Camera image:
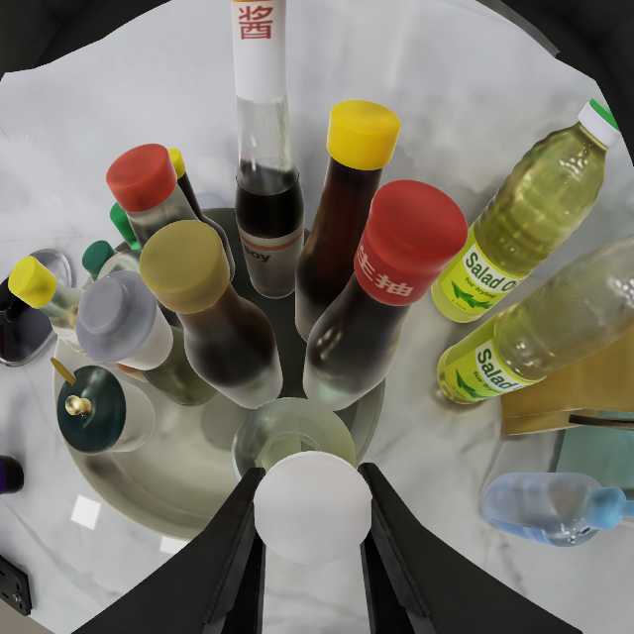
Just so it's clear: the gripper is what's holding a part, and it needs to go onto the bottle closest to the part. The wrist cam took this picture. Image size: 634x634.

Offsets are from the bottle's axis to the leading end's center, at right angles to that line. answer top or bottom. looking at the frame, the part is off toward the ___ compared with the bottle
bottom

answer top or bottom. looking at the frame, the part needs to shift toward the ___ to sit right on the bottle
top

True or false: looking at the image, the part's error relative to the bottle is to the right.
True

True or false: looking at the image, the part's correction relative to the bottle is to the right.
False

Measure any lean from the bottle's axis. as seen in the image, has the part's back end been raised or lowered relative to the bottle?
it's been lowered.

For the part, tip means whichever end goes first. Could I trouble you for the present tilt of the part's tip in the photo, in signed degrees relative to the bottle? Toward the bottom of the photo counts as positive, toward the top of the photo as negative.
-4°
